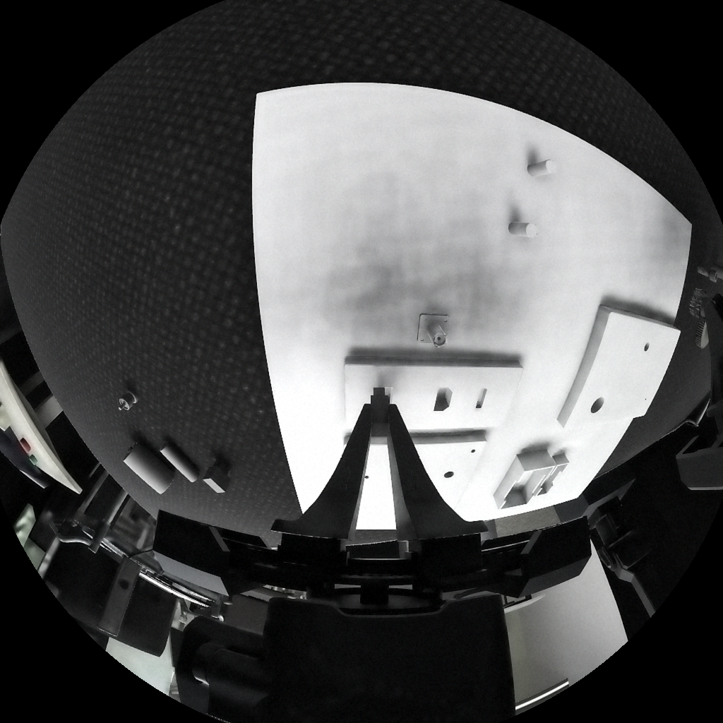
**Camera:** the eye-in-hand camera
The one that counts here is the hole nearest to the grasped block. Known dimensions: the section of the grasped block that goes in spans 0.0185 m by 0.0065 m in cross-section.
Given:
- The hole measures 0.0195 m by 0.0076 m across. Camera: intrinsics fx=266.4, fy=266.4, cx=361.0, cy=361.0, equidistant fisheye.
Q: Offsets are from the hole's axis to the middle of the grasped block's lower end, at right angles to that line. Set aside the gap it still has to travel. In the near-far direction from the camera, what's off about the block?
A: It's too near the camera.
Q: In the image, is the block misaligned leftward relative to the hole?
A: Yes
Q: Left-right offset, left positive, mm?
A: 4 mm
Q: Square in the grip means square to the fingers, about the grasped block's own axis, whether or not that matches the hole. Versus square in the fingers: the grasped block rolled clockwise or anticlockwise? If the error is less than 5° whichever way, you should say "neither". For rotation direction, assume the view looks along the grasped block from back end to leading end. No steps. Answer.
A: neither
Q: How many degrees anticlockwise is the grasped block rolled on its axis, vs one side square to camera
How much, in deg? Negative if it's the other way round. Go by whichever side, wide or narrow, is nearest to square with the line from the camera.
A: -1.8
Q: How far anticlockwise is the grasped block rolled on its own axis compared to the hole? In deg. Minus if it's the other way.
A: 2.9
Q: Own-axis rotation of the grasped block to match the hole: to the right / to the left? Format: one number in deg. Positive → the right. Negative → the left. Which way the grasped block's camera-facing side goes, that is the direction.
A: 2.9
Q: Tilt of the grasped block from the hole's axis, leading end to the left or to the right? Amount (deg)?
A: 1.2° right
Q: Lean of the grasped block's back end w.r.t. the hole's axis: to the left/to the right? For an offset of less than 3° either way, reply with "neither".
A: neither
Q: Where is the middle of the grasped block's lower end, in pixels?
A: [378, 400]
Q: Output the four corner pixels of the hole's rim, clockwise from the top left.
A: [381, 386], [393, 387], [390, 412], [379, 411]
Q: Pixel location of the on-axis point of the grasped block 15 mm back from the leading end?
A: [379, 416]
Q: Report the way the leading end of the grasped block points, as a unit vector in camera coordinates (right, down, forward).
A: [0.03, -0.48, 0.88]
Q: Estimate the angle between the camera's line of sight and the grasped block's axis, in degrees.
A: 37.1
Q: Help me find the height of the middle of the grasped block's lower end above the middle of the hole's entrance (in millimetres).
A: 6
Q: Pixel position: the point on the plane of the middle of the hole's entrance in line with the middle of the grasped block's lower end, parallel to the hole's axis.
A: [378, 394]
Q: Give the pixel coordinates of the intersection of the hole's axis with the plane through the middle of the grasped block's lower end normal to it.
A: [386, 405]
